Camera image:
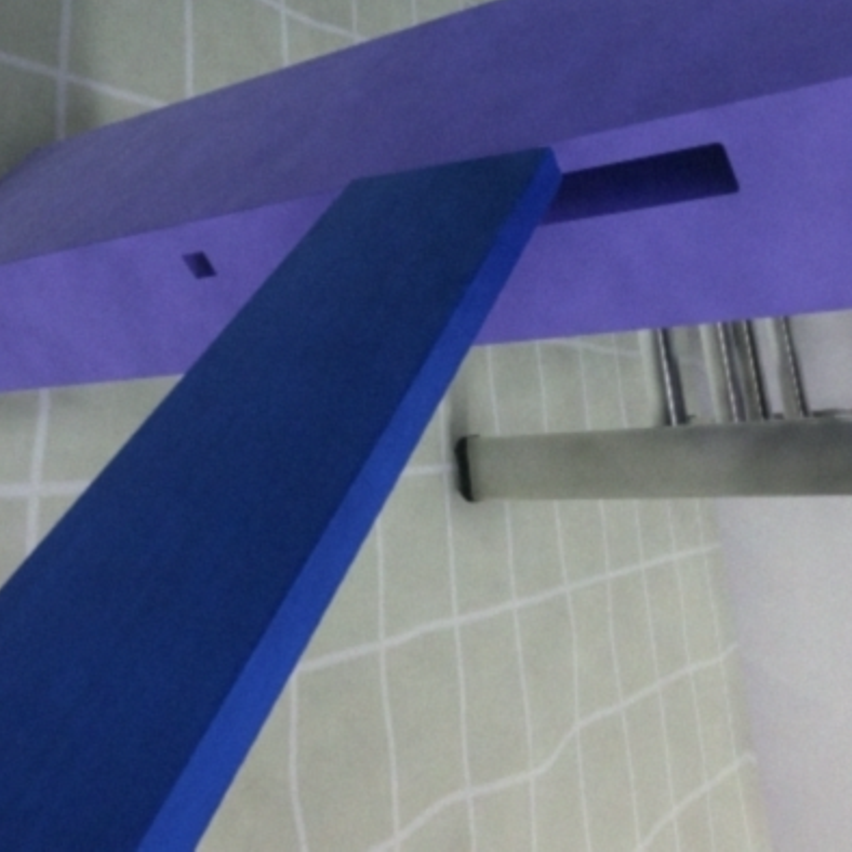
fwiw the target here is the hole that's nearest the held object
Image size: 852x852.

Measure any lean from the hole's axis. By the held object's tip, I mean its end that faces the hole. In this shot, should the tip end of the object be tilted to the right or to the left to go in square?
It should be tilted to the left.
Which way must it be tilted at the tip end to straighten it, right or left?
left
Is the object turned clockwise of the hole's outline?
Yes.
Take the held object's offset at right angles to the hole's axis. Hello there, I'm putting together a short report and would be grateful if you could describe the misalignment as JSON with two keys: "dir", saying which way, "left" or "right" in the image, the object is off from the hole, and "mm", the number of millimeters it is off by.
{"dir": "left", "mm": 15}
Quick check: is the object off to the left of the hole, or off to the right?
It's off to the left.
